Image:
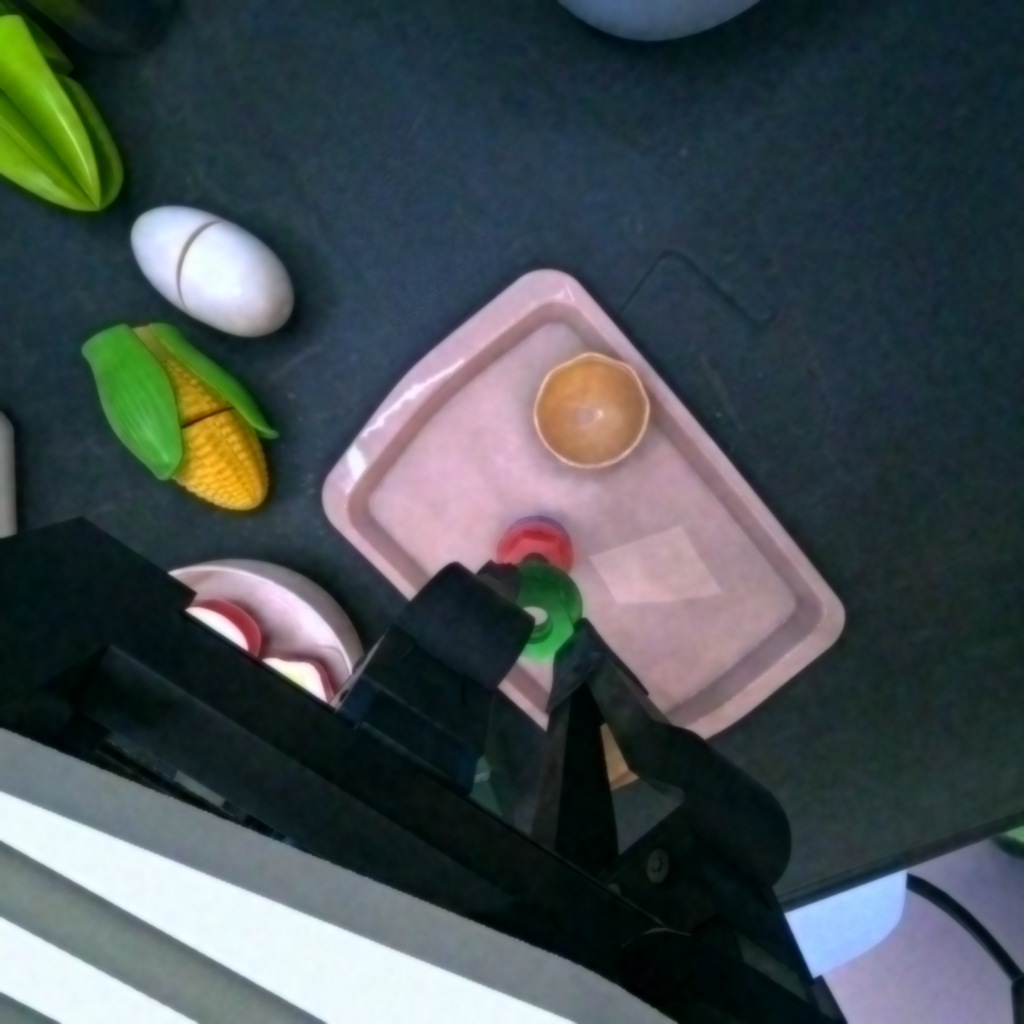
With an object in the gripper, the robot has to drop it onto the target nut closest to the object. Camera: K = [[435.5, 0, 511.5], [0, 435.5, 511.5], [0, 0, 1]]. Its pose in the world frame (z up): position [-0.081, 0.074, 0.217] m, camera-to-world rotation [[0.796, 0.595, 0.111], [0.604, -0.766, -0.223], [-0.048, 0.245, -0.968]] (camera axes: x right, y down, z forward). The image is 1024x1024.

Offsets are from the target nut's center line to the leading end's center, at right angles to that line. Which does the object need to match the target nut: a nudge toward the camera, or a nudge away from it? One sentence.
It needs a nudge toward the camera.
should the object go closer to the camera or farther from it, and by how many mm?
closer to the camera, 1.9 mm
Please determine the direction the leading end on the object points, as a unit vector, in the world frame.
[-0.01, 0.01, -1.00]
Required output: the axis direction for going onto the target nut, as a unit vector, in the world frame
[0.00, 0.00, -1.00]
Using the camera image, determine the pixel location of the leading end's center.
(532, 606)
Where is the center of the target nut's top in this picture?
(535, 567)
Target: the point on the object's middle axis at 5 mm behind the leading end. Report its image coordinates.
(532, 613)
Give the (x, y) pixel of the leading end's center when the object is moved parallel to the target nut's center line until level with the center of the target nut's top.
(532, 571)
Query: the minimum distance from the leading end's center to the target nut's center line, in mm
2.1 mm
